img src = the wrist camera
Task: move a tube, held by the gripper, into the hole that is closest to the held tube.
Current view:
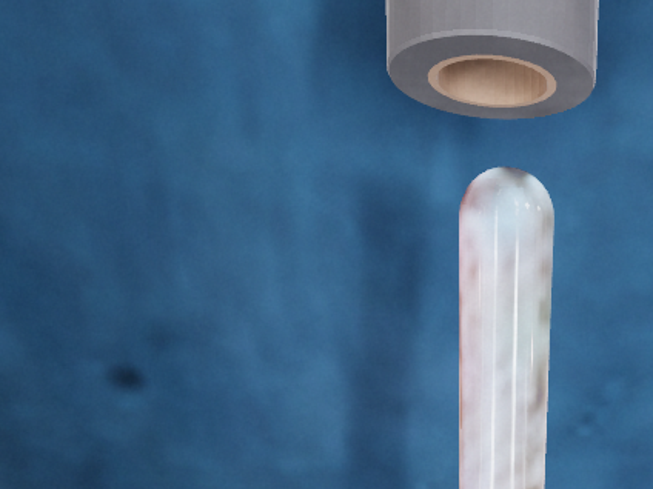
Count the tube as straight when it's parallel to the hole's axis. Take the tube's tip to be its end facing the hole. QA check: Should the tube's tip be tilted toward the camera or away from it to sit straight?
The tip should be tilted 8.6° away from the camera.
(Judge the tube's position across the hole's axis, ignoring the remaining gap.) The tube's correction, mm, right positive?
-2.5 mm
